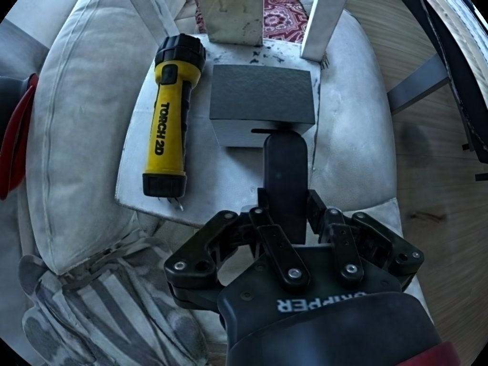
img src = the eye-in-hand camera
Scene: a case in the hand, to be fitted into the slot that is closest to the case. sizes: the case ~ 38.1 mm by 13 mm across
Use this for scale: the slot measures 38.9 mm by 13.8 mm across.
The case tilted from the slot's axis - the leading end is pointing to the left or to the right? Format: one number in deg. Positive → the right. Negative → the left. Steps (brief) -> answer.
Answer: Leading end at (284, 130)
50 mm back along its center line: (285, 188)
If it were straight, that would be at (285, 188)
The difference has a component of 0.2 px to the right
At about 1.19 px/mm, that's 0.2 / 1.19 = 0.2 mm
Its back end leans asin(0.2 / 50) = 0° that way
=> 0
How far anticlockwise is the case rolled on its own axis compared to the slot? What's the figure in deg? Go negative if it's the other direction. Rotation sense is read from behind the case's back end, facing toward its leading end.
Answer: -3
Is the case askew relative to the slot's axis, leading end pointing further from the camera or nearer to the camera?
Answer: Nearer
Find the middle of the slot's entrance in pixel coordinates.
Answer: (272, 131)
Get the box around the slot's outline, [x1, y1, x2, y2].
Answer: [250, 128, 295, 135]
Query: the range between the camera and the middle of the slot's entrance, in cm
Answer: 18.1 cm
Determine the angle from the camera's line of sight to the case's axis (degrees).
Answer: 76
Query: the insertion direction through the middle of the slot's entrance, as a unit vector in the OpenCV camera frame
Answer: [0.02, -1.00, 0.04]
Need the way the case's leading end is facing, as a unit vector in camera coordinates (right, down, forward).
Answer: [0.00, -1.00, -0.02]
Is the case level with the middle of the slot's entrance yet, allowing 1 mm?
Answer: Yes
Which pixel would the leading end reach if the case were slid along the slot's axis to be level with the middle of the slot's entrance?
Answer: (284, 129)
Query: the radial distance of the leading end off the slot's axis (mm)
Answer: 12.1
